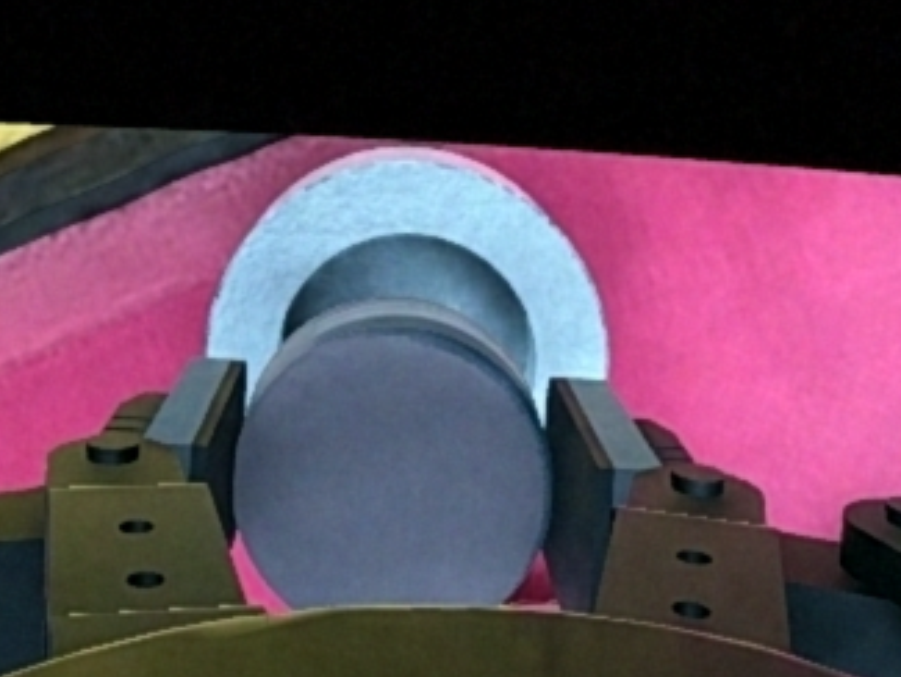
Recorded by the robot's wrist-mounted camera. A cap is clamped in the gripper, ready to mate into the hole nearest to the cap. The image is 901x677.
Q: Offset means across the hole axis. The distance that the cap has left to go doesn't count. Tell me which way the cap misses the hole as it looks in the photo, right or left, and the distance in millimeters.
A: Left, 2 millimeters

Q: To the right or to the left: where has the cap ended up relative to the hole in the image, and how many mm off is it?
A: To the left, 2 mm

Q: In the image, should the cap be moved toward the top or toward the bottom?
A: Top

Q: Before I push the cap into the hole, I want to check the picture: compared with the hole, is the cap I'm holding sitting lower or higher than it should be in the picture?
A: lower

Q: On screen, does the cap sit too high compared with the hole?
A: No
